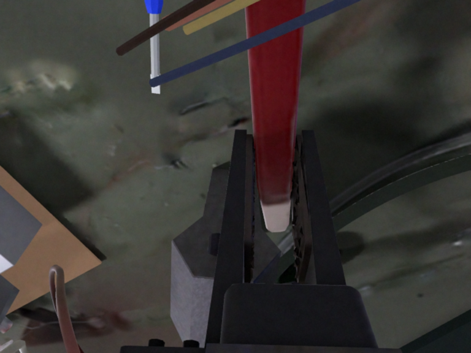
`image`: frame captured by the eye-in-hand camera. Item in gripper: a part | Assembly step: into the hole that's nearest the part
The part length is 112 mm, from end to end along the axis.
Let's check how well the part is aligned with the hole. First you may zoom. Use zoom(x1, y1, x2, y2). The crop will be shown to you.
zoom(160, 100, 400, 340)
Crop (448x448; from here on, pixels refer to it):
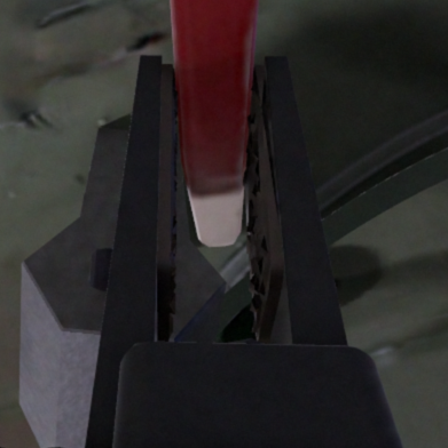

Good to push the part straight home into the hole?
No. Swing the part's back end 9 degrees right and 2 degrees away from the camera, pivoting on its leading end. Move the part 19 mm left and 4 mm away from the camera. Then guide it straight in.
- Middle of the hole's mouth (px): [124, 270]
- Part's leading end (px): [217, 232]
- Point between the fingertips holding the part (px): [210, 107]
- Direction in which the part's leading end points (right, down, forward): [0.07, 0.84, 0.53]
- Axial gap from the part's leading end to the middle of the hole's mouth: 17 mm
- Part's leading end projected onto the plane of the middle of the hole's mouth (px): [206, 293]
